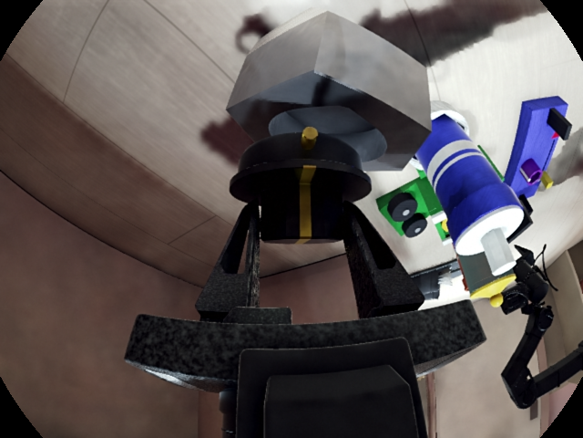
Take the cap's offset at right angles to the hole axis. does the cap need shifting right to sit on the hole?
yes
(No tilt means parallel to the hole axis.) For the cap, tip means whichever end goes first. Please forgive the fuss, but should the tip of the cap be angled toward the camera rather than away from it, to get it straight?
Yes
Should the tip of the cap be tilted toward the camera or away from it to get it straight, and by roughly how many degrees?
Toward the camera, 5.3°
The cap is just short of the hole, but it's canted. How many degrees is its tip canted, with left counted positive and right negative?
+11.9°
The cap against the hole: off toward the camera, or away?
toward the camera
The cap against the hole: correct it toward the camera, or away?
away
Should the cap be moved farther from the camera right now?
Yes
